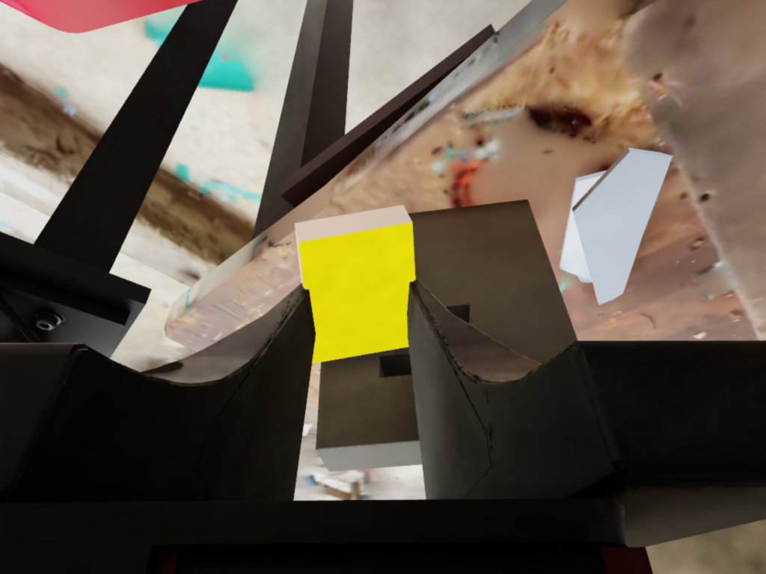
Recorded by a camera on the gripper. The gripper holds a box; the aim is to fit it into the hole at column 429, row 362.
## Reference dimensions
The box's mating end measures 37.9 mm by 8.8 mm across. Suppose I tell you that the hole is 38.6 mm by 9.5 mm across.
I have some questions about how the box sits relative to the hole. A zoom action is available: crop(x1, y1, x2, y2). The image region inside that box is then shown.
crop(230, 120, 550, 440)
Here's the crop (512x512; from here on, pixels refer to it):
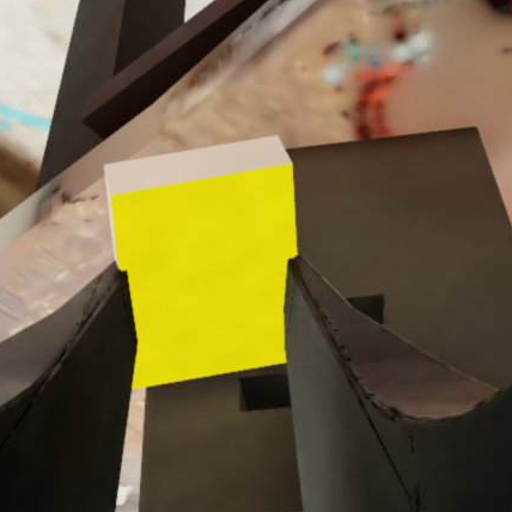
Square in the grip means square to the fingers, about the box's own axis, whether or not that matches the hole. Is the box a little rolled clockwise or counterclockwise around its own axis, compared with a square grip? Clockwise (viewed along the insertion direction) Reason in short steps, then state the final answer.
Across its leading end, its midline runs from [128, 373] to [296, 344]
Square in the fingers, that would run from [128, 356] to [300, 360]
So it's rolled about 14° counterclockwise
Answer: counterclockwise
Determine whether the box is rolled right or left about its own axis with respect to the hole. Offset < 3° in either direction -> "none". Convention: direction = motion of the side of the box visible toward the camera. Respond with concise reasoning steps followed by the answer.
Across its leading end, its midline runs from [128, 373] to [296, 344]
Matched to the hole, that would run from [127, 357] to [300, 359]
So it's rolled about 13° right
Answer: right
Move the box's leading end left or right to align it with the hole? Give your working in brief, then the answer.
Leading end at [214, 358], hole at [318, 387]
Gap along the axis ≈ 21.1 mm
Pushed straight in, it lands at [228, 406]
Its miss has a component of 92.4 px left
Scale that way ≈ 4.17 px/mm
Offset = 92.4 / 4.17 = 22.2 mm
Answer: right
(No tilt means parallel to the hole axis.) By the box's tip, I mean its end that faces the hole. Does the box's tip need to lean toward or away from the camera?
It needs to lean away from the camera.
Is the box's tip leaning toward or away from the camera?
It's leaning toward the camera.
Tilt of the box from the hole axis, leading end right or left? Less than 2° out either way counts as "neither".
left
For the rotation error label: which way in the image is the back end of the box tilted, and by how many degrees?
Right, 11°
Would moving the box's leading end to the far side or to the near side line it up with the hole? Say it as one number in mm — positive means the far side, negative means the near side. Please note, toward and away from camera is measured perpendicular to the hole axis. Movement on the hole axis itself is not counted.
0.6
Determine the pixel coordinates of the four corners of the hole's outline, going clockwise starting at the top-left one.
[238, 377], [396, 362], [403, 396], [239, 411]
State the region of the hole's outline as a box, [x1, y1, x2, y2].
[238, 362, 403, 411]
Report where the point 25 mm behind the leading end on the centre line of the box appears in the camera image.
[217, 275]
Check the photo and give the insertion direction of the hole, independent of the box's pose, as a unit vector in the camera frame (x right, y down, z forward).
[0.13, 0.64, 0.76]
